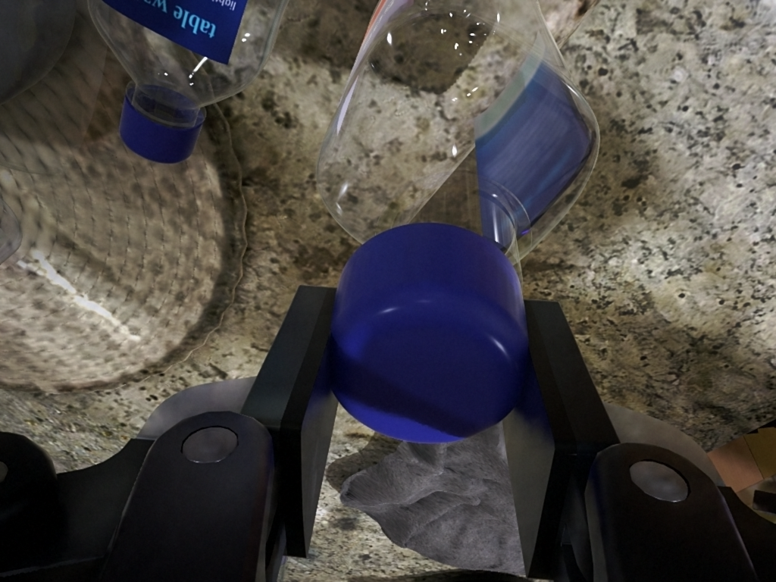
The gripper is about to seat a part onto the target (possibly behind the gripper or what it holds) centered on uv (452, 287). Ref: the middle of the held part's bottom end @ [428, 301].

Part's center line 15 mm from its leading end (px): [426, 362]
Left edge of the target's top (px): [383, 286]
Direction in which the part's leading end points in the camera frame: [0.08, -0.59, 0.81]
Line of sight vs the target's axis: 39°
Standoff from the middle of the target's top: 8 mm
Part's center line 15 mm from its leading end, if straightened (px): [425, 366]
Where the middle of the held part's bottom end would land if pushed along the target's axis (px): [429, 273]

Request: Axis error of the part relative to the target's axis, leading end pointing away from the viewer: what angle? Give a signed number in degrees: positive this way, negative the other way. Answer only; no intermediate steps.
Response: 4

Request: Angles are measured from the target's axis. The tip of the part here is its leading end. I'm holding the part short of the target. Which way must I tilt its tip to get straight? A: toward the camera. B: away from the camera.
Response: A

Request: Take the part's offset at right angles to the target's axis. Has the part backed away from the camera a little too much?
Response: No
